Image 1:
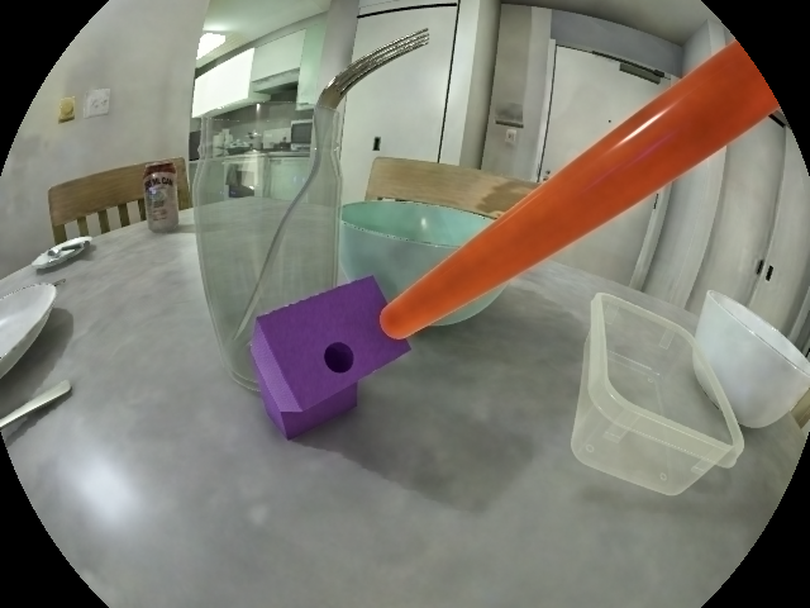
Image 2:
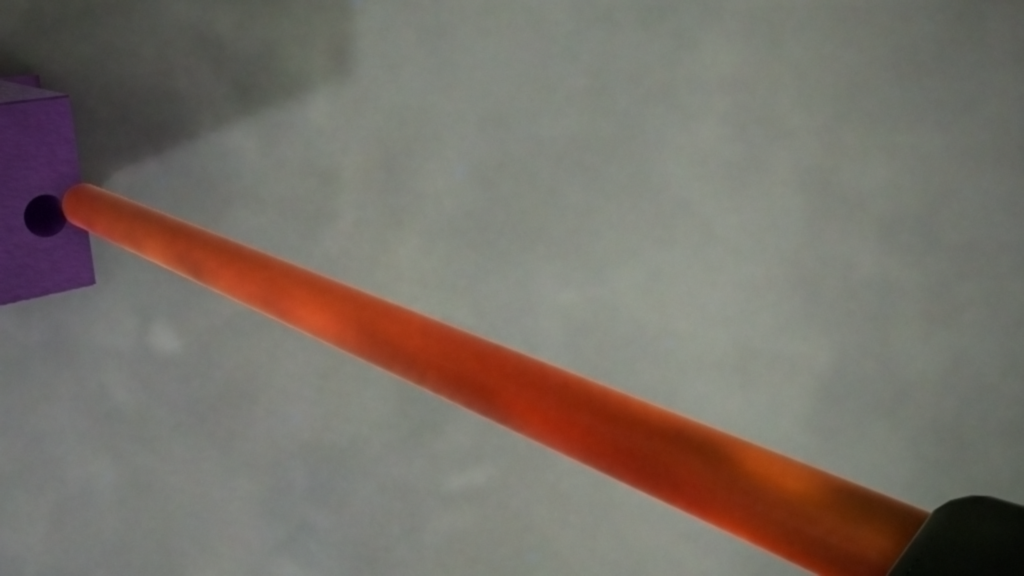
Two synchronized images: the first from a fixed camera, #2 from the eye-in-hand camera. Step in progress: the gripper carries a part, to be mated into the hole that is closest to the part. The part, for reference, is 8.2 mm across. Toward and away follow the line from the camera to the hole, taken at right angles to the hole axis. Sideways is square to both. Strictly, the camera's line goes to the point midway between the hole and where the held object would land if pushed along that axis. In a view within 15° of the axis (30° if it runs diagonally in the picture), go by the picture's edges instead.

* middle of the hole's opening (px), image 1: (339, 357)
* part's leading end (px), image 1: (395, 321)
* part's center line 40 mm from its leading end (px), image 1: (542, 223)
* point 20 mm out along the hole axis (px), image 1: (367, 341)
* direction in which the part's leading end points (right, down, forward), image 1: [-0.50, 0.36, 0.79]
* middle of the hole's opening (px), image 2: (46, 215)
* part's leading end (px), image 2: (83, 204)
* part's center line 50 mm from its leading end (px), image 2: (196, 253)
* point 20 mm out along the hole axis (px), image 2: (83, 231)
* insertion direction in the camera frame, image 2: [-0.65, -0.20, 0.73]
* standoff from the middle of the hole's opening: 24.5 mm
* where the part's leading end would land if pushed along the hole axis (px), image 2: (36, 186)
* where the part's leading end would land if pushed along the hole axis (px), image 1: (355, 345)
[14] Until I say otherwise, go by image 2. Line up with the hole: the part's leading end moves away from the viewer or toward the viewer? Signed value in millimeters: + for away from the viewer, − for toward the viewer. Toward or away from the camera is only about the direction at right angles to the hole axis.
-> 4.2
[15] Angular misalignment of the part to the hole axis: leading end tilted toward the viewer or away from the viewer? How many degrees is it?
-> away, 1 deg
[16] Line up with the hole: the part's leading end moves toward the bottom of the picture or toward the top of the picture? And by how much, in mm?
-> down, 4.8 mm
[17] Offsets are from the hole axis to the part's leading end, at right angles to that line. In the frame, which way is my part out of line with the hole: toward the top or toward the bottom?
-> top
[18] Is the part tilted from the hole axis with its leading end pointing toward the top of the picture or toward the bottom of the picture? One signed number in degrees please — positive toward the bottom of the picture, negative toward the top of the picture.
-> -1
